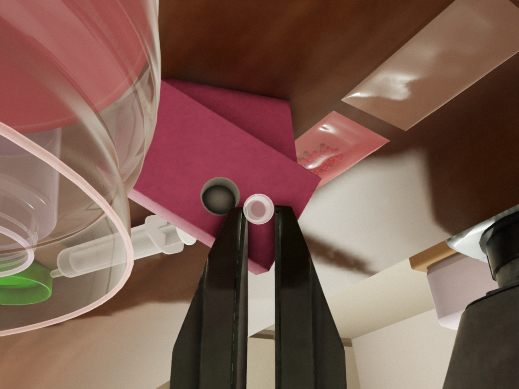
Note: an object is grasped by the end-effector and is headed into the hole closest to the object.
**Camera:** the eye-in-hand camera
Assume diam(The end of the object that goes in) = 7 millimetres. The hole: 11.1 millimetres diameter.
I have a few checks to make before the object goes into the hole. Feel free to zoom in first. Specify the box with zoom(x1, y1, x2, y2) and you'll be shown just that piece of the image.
zoom(170, 150, 340, 320)
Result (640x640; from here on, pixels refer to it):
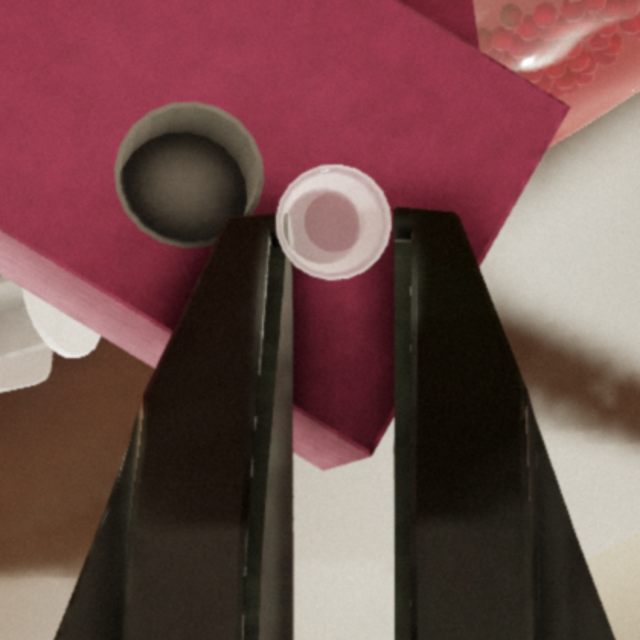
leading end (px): (322, 226)
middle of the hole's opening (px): (189, 174)
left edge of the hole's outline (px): (119, 171)
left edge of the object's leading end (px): (283, 225)
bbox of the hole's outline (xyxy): [120, 107, 257, 241]
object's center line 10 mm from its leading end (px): (330, 223)
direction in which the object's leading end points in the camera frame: [-0.07, 0.06, 1.00]
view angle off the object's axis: 4°
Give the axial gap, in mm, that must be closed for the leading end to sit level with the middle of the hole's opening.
Can't tell exactly when looking along the axis: probably 0 to 9 mm. A side view would settle it.
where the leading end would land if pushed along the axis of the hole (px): (319, 229)
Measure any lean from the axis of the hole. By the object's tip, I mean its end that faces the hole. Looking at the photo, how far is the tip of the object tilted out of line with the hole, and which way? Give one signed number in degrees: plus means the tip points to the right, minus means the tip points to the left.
5°
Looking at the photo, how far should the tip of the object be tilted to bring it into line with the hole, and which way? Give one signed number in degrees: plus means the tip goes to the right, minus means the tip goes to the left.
-5°
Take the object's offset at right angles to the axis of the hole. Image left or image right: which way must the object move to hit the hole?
Image left
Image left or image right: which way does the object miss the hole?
Image right
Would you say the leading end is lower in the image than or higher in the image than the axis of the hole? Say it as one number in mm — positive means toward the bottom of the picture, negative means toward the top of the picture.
4.3
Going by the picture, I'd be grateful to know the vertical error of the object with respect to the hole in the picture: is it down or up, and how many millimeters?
Down, 4.3 mm
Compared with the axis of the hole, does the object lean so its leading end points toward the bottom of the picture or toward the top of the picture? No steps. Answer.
up
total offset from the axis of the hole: 11.4 mm
